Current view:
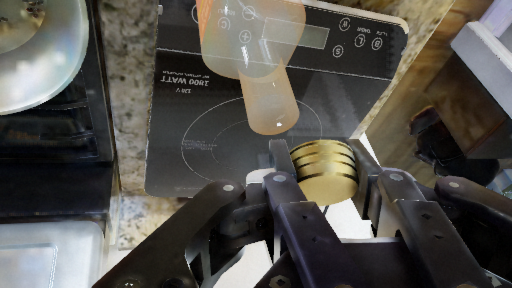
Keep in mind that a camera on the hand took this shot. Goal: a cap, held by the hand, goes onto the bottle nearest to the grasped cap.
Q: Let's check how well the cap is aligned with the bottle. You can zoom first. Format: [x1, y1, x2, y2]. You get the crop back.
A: [230, 50, 420, 240]
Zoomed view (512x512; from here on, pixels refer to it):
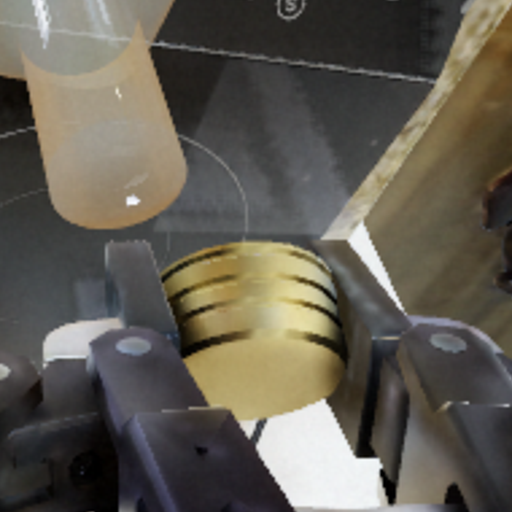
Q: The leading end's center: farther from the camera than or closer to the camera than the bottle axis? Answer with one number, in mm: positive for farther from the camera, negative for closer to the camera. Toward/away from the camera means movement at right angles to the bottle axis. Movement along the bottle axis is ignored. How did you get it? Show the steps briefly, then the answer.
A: Leading end at x=237, y=293, bottle at x=118, y=184
Gap along the axis ≈ 23.4 mm
Pushed straight on, it lands at x=203, y=191
Its miss has a component of 31.6 px farther from the camera
Scale that way ≈ 3.56 px/mm
Offset = 31.6 / 3.56 = 8.9 mm
So: 8.9
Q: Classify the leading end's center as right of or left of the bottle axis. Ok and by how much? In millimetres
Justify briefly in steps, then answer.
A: Leading end at x=237, y=293, bottle at x=118, y=184
Gap along the axis ≈ 23.4 mm
Pushed straight on, it lands at x=203, y=191
Its miss has a component of 78.9 px right
Scale that way ≈ 5.58 px/mm
Offset = 78.9 / 5.58 = 14.1 mm
So: 14.1 mm right
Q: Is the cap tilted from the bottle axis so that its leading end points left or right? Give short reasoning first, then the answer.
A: Leading end at x=237, y=293
10 mm back along its center line: x=245, y=345
If it were straight, that would be at x=254, y=343
The difference has a component of 9.2 px left
At about 6.25 px/mm, that's 9.2 / 6.25 = 1.5 mm
Its rear end leans asin(1.5 / 10) = 9° that way, so its leading end points right
So: right
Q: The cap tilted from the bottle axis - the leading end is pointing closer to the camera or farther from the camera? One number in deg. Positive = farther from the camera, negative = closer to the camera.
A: -1
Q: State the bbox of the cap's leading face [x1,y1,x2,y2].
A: [146, 240, 331, 338]
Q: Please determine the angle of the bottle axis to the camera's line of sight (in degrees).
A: 49
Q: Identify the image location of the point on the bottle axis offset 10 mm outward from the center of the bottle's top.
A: x=129, y=226
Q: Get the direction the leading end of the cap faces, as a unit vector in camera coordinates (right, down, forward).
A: [-0.03, -0.82, 0.57]
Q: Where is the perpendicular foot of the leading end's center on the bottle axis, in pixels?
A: x=146, y=289
